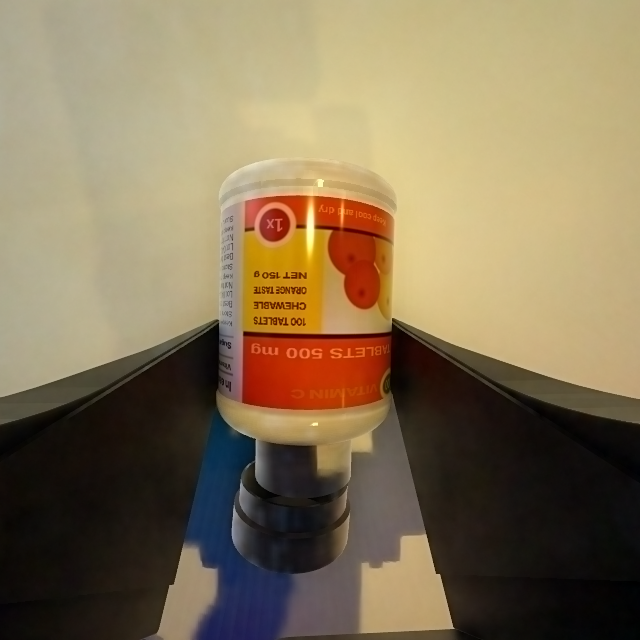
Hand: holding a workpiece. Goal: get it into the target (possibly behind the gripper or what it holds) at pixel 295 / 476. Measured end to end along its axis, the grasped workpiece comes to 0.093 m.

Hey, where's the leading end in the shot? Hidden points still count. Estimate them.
[303, 471]
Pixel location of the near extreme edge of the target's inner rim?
[291, 506]
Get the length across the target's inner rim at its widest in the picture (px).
102 px
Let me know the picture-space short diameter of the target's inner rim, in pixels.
51 px
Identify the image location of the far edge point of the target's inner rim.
[297, 454]
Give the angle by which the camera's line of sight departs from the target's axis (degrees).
63°
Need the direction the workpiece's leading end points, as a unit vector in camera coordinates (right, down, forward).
[-0.02, 1.00, 0.03]
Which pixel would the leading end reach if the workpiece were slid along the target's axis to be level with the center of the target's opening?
[302, 479]
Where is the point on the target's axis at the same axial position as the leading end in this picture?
[295, 467]
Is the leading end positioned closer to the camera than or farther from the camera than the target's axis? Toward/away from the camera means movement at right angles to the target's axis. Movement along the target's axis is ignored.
Closer
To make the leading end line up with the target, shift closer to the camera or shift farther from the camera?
Farther
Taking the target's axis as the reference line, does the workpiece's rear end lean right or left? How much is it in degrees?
Left, 4°
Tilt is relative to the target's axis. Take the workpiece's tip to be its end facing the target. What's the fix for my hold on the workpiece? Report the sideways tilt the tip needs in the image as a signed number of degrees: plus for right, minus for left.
-4°
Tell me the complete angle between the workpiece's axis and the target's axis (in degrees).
4°
